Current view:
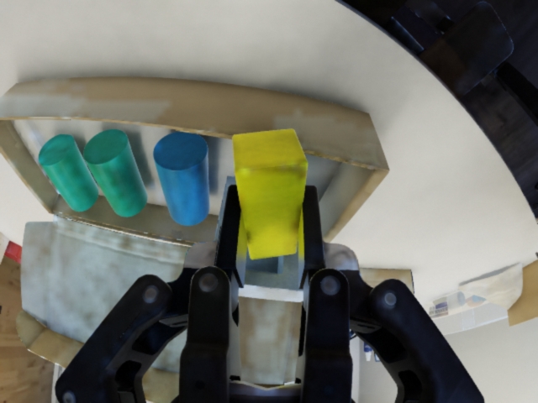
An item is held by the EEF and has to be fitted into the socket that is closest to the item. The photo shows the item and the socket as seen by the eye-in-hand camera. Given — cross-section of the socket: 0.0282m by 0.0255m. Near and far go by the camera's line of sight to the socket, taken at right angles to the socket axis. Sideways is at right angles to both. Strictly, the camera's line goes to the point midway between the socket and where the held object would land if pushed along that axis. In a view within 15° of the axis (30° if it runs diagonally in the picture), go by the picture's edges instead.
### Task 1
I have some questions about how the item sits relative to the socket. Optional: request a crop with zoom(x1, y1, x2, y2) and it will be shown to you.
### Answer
zoom(180, 120, 380, 320)
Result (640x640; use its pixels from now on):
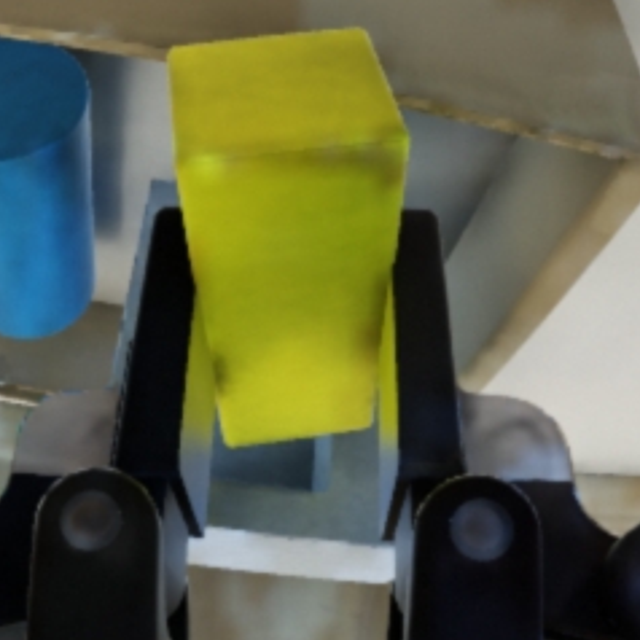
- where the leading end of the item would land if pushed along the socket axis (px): [275, 416]
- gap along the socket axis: 14 mm
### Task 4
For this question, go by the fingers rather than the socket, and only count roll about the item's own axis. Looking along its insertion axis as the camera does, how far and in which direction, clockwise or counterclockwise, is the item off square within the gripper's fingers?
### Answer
It's 11° counterclockwise off square in the fingers.
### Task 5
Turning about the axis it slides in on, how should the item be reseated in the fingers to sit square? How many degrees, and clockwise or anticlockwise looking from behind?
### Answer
11 degrees clockwise
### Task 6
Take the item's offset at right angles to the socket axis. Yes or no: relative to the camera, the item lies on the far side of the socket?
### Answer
Yes
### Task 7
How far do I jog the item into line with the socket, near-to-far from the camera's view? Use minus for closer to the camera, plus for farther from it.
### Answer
-2 mm
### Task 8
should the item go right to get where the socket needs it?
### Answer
no
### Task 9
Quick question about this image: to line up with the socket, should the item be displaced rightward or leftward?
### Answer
It should be displaced leftward.
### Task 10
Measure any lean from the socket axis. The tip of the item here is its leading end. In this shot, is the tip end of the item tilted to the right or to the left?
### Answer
It's tilted to the right.
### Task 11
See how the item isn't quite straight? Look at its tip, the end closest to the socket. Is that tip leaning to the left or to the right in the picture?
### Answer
Right
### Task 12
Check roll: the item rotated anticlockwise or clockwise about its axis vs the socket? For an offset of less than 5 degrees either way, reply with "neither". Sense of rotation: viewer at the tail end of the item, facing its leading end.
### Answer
anticlockwise
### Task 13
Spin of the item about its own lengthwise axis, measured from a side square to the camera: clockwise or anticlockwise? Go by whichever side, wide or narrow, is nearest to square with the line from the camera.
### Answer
anticlockwise
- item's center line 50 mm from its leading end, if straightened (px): [372, 199]
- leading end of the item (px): [289, 384]
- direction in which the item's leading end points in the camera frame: [0.02, 0.64, 0.76]
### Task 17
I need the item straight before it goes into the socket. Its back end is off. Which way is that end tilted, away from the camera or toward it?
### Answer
Away from the camera.
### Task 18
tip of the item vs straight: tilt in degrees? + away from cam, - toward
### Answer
-2°
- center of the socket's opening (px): [255, 416]
